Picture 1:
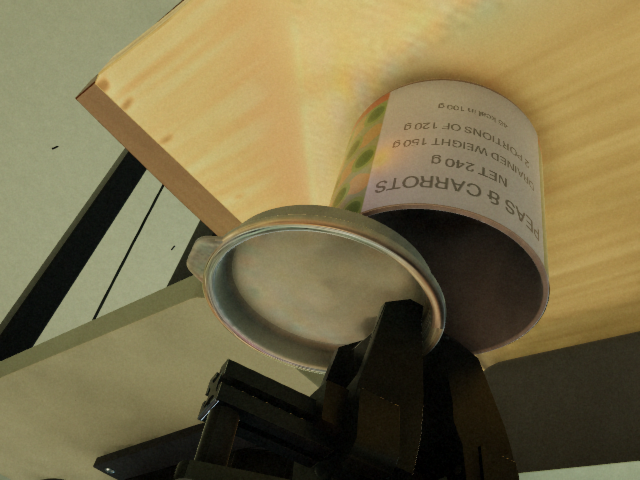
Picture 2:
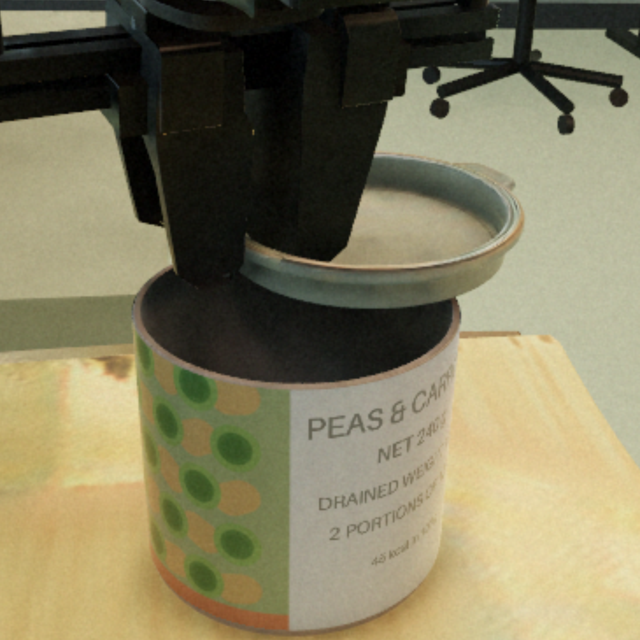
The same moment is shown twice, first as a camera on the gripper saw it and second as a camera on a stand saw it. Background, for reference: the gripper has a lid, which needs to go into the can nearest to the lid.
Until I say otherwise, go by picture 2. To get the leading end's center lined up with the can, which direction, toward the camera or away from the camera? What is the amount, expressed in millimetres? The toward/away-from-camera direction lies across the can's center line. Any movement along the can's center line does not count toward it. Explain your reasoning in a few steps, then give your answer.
Picture 2: leading end at (365, 244), can at (297, 302)
Picture 1: leading end at (326, 283), can at (425, 291)
Let g be the gap along the axis, d the offset away from picture 2's camera, and s the offset to the right in picture 2
s ≈ 13.4 mm
In picture 2 it looks 12.5 mm out along the axis: 0.89 g + 0.45 d - 0.02 s = 12.5
In picture 1 it looks -26.6 mm across the axis (right is positive): -0.88 d - 0.47 s = -26.6
Solving: g = 2.7 mm, d = 23.1 mm
Final answer: toward, 23.1 mm
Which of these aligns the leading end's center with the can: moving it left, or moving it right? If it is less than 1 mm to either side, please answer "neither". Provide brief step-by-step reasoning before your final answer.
Leading end at (365, 244), can at (297, 302)
Gap along the axis ≈ 2.6 mm
Pushed straight in, it lands at (365, 255)
Its miss has a component of 66.0 px right
Scale that way ≈ 4.94 px/mm
Offset = 66.0 / 4.94 = 13.4 mm
Final answer: left
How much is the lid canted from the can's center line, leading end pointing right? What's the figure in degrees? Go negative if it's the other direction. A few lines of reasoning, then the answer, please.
Leading end at (365, 244)
10 mm back along its center line: (367, 200)
If it were straight, that would be at (367, 199)
The difference has a component of 0.6 px left
At about 4.84 px/mm, that's 0.6 / 4.84 = 0.1 mm
Its back end leans asin(0.1 / 10) = 1° that way, so its leading end points right
Final answer: 1
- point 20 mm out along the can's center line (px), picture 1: (417, 353)
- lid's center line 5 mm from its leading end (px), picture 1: (323, 297)
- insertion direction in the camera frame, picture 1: [0.21, -0.71, 0.67]
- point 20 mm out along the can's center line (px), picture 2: (298, 205)
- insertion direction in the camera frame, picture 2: [-0.04, 0.88, 0.48]
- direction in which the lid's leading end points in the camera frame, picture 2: [-0.03, 0.87, 0.50]
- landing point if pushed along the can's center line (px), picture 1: (328, 275)
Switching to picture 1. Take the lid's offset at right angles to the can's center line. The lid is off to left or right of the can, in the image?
Left
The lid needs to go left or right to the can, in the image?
Right
